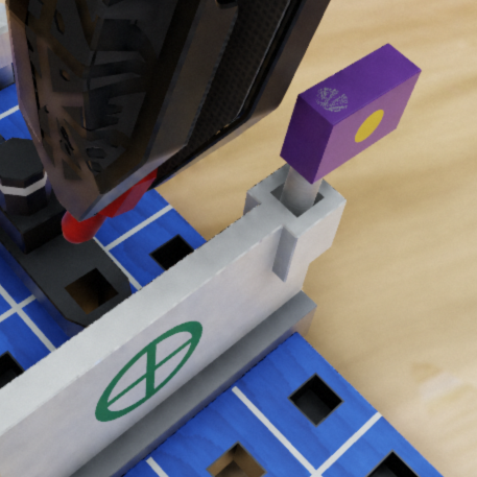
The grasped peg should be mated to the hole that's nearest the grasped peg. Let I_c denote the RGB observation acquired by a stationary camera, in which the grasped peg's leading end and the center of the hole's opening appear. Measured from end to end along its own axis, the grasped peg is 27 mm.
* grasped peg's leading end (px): (73, 234)
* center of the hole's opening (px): (91, 290)
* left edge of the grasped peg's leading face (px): (59, 232)
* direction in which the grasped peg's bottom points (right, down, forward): [-0.51, 0.51, 0.69]
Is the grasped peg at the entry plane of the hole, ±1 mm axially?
no
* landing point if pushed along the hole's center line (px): (78, 289)
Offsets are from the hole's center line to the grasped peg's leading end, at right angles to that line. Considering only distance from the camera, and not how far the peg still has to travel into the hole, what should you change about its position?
Move it closer to the camera
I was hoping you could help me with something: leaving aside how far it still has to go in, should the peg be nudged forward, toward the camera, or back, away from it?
forward
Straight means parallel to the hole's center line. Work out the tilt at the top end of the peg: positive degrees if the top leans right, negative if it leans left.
+20.9°
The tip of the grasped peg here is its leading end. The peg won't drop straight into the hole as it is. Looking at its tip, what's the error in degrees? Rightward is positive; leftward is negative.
-20.9°
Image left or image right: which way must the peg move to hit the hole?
Image right
